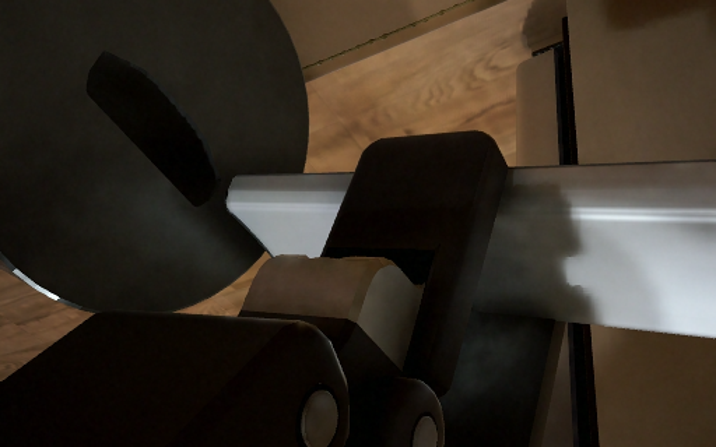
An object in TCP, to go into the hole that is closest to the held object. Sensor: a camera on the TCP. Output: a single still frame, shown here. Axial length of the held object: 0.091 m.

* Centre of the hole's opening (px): (162, 129)
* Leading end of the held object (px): (269, 234)
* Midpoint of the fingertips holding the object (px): (479, 223)
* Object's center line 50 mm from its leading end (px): (502, 243)
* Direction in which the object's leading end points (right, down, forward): [-0.81, -0.02, 0.58]
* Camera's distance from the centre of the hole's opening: 13.5 cm
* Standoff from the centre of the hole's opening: 5.7 mm
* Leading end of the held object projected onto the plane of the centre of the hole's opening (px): (252, 229)

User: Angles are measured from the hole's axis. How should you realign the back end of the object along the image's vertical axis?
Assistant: Tilt it down

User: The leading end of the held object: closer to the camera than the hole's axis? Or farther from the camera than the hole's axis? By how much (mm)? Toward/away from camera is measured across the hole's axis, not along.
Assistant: Farther, 24.0 mm

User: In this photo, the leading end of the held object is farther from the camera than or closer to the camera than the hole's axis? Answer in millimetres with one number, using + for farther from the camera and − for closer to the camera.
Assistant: +24.0

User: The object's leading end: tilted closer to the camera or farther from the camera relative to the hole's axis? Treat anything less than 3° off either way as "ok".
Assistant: Closer

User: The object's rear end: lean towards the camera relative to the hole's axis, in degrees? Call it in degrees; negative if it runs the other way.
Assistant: -9
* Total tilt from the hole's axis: 13°
